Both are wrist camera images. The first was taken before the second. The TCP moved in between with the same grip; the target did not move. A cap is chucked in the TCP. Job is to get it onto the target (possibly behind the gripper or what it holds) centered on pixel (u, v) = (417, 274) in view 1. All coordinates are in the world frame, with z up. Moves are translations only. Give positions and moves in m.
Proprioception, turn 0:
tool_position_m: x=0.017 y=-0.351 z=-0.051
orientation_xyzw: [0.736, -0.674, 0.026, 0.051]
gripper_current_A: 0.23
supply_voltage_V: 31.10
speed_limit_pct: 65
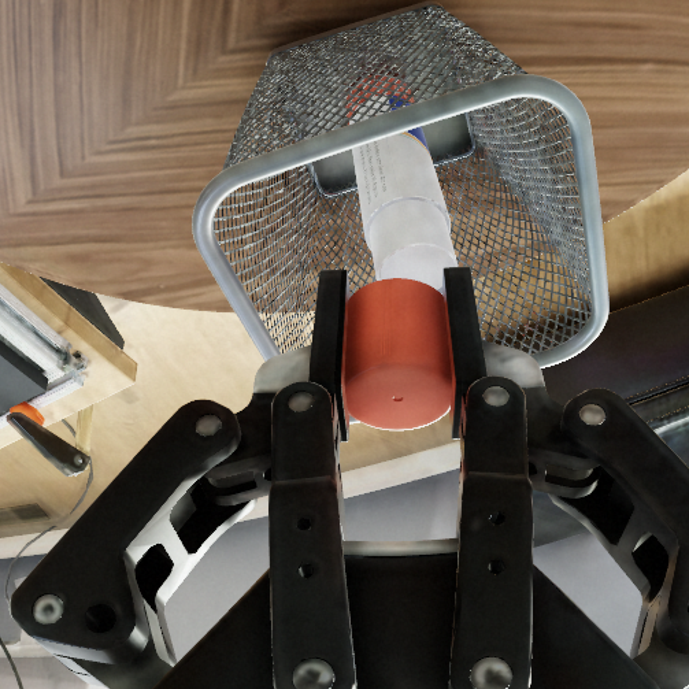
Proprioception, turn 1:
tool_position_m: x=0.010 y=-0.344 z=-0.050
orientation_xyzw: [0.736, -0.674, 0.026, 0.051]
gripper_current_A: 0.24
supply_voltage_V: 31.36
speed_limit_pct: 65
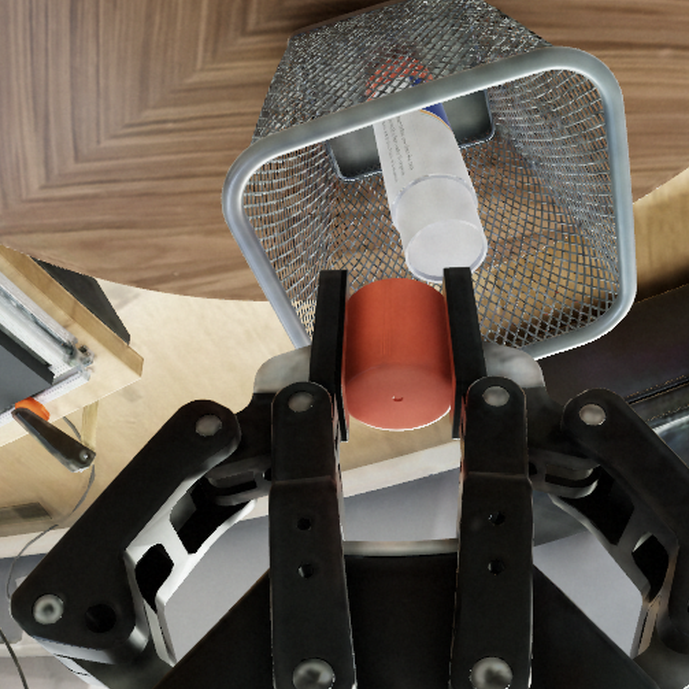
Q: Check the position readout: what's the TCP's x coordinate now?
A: 0.010
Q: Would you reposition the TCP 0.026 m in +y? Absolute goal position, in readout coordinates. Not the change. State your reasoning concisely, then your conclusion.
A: Now at x=0.010 y=-0.344 z=-0.050
Move by x=0.000 y=0.026 z=0.000
x: 0.010 + 0.000 = 0.010
y: -0.344 + 0.026 = -0.318
z: -0.050 + 0.000 = -0.050
Final answer: x=0.010 y=-0.318 z=-0.050
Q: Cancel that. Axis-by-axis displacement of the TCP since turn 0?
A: x=-0.007 y=0.007 z=0.001
